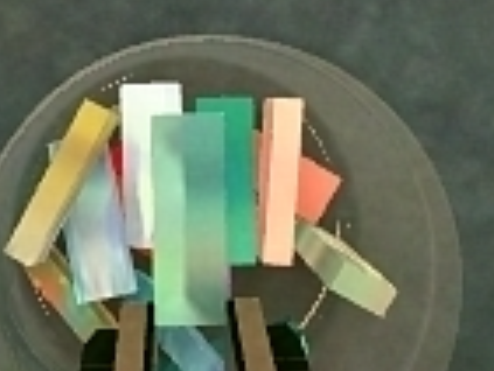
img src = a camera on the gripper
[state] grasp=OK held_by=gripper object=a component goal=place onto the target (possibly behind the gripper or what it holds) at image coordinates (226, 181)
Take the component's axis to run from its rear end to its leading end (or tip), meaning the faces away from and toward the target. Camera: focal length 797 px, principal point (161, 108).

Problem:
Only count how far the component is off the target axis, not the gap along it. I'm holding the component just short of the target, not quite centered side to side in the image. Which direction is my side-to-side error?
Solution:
Leftward.

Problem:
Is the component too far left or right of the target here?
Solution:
left

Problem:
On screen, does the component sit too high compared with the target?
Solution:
No

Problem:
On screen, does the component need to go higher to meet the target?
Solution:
Yes
